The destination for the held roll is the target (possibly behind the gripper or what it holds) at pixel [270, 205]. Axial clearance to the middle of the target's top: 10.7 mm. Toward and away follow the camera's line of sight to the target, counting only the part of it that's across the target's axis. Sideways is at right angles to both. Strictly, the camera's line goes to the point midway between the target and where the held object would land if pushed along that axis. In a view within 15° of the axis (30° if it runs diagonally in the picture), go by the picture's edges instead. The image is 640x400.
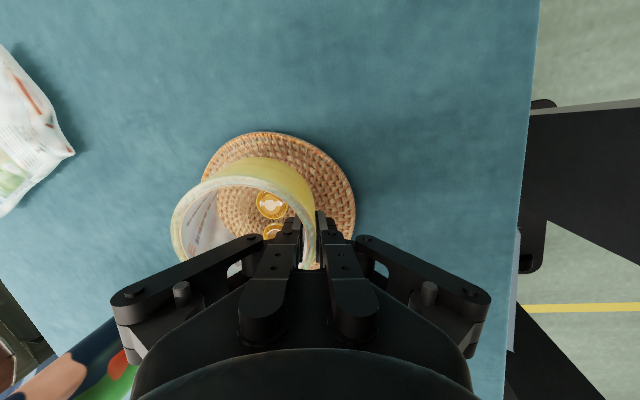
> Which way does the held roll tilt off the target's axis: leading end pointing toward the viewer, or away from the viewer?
away

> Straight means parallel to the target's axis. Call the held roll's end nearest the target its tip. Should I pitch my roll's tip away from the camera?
No.

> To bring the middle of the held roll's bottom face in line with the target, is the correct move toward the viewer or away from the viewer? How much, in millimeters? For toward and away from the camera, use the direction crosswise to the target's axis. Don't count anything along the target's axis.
1 mm toward

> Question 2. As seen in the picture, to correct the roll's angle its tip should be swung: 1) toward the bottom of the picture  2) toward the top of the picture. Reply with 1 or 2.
1
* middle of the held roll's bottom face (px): (263,208)
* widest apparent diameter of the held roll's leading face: 107 px
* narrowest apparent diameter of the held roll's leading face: 93 px
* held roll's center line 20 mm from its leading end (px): (257,219)
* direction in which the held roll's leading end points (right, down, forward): [-0.05, -0.39, 0.92]
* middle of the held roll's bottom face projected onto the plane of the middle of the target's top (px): (268,204)
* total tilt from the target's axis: 14 deg
